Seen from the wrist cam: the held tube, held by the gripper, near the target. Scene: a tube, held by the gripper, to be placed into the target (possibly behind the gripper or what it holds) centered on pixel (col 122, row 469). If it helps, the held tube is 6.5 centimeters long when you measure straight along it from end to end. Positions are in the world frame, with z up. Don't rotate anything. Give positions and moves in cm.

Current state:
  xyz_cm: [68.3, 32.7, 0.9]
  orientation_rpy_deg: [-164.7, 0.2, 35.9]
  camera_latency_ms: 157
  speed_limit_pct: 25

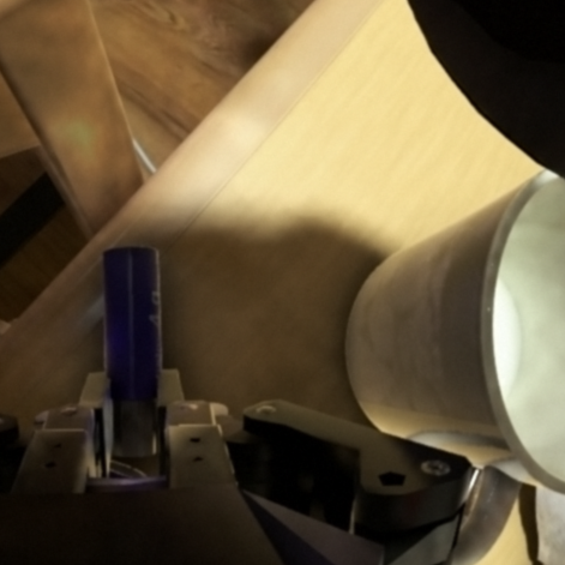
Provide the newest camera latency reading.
157 ms
